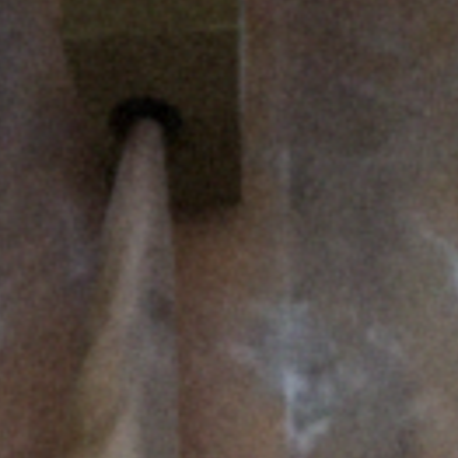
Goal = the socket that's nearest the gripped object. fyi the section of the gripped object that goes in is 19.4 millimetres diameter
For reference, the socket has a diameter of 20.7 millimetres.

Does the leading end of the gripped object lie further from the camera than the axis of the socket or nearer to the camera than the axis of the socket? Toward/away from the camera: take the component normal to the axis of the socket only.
nearer
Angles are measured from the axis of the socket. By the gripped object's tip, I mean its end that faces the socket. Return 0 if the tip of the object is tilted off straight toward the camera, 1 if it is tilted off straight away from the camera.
0
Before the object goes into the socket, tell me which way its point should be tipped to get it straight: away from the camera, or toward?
Away
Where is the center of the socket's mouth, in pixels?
(146, 124)
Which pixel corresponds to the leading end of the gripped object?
(146, 123)
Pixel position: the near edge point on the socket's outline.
(148, 96)
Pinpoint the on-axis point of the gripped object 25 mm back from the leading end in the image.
(139, 207)
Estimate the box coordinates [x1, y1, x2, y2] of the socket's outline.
[108, 96, 183, 148]
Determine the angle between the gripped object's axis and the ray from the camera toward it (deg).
54
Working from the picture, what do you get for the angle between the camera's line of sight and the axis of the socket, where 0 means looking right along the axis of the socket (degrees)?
51
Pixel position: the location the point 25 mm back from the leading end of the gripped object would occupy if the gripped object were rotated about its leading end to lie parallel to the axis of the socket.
(140, 203)
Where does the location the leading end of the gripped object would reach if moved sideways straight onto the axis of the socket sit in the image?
(145, 130)
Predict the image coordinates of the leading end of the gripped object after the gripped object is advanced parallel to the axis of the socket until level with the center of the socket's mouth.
(146, 117)
